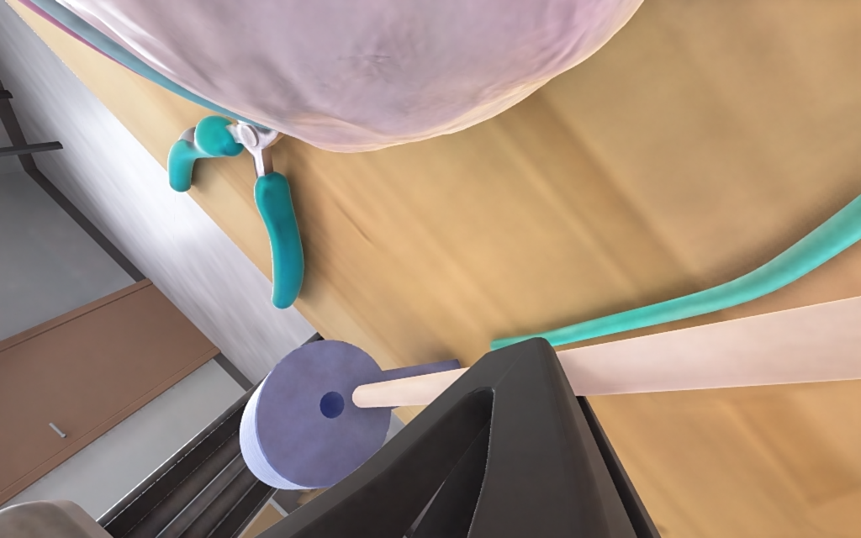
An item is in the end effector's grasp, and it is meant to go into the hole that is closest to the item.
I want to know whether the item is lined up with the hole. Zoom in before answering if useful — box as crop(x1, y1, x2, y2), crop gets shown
crop(290, 360, 400, 470)
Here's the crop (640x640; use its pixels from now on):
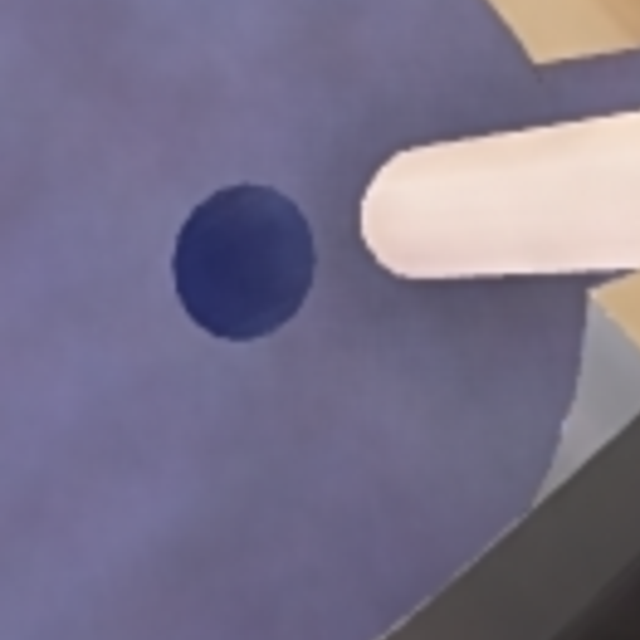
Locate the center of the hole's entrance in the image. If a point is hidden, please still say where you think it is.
(245, 260)
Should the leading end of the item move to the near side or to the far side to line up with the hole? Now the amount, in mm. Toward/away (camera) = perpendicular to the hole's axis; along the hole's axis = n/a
Near side, 6.3 mm
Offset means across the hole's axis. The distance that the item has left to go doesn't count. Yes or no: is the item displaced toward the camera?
No
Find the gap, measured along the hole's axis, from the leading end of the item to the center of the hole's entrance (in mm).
9.8 mm
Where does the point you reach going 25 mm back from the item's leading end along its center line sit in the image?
(593, 189)
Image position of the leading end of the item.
(397, 214)
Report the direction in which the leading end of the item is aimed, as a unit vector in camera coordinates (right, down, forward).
[-0.60, 0.36, 0.71]
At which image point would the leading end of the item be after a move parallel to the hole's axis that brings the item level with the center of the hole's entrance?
(340, 245)
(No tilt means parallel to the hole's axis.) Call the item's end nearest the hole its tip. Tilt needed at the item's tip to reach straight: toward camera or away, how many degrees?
Toward, 2°
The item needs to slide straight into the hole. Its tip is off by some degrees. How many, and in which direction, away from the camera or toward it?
2 degrees, away from the camera.
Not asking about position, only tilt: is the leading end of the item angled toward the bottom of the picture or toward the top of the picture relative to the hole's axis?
Up
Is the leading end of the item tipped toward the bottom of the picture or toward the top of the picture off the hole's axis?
Up
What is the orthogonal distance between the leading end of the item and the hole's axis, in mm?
6.7 mm
